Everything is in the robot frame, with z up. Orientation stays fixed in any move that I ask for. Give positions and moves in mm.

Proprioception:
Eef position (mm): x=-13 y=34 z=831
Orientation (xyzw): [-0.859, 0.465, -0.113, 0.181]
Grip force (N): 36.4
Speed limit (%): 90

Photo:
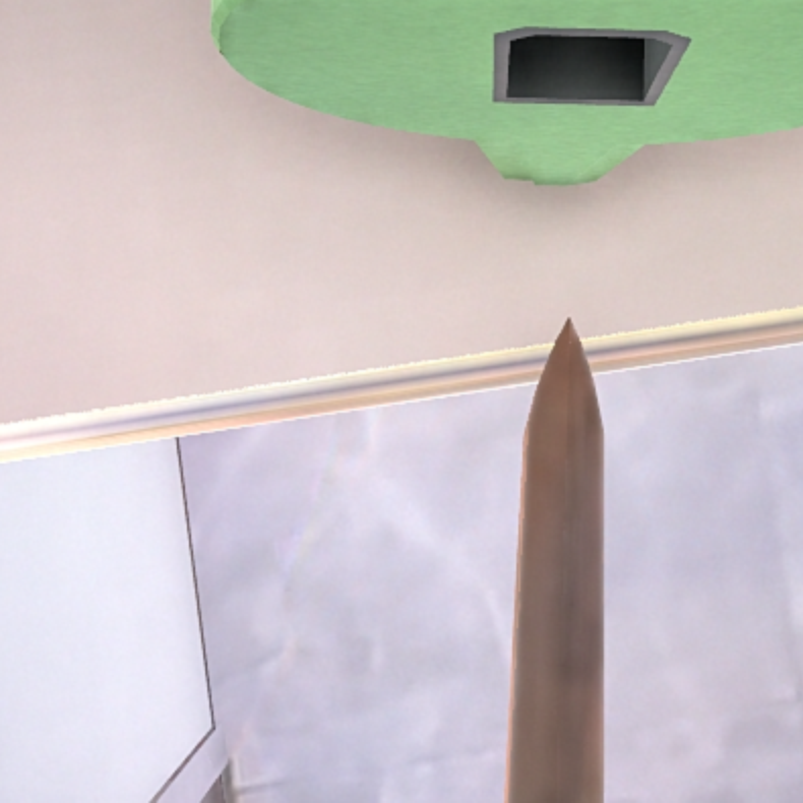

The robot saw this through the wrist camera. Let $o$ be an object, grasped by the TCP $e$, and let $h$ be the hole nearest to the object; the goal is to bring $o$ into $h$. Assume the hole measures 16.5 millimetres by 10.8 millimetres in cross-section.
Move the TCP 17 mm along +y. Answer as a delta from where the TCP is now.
x=0 y=17 z=0
